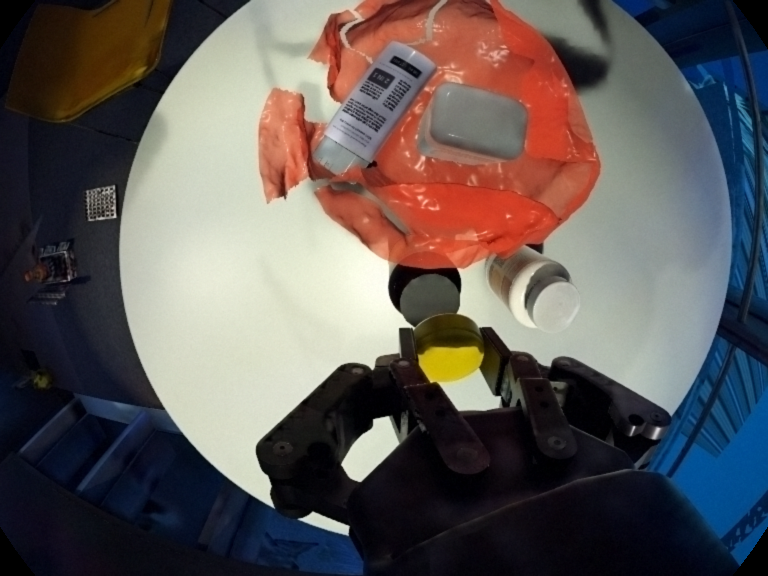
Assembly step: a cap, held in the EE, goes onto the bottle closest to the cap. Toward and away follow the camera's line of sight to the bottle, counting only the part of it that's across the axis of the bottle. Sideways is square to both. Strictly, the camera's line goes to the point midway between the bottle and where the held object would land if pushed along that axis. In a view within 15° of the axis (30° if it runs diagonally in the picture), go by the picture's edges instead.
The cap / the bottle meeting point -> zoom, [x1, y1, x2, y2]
[370, 260, 520, 410]
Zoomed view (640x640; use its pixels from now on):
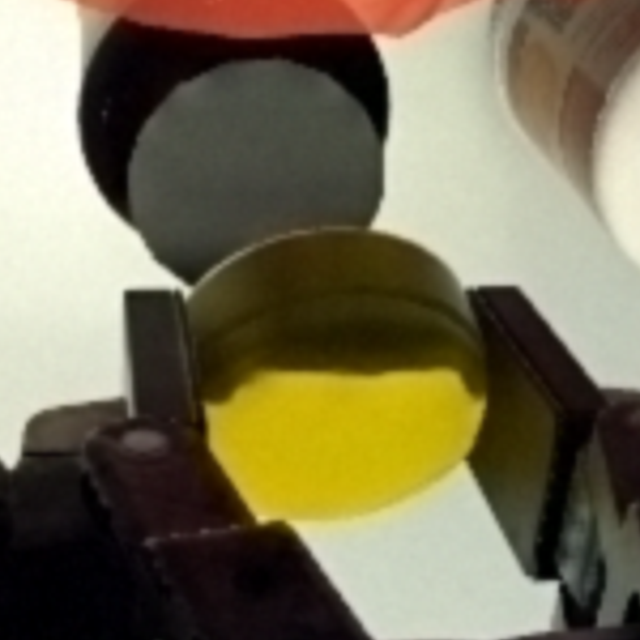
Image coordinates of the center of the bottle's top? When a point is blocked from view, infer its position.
(257, 184)
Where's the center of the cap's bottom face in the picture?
(319, 342)
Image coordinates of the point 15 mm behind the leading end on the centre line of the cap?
(336, 431)
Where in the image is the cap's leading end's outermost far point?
(352, 432)
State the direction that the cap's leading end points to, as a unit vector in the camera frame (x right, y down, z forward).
[0.00, -0.60, 0.80]
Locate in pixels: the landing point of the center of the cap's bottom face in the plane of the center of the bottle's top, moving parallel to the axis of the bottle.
(297, 276)
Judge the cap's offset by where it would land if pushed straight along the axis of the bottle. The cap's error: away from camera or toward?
Away from the camera.
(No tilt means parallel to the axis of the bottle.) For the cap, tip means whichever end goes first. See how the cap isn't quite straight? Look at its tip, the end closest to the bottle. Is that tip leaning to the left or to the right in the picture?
Right
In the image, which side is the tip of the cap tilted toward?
Right
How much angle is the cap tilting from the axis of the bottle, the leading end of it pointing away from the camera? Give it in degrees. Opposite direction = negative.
-17
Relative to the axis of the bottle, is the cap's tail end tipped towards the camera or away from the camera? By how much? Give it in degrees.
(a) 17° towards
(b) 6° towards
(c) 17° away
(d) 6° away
c
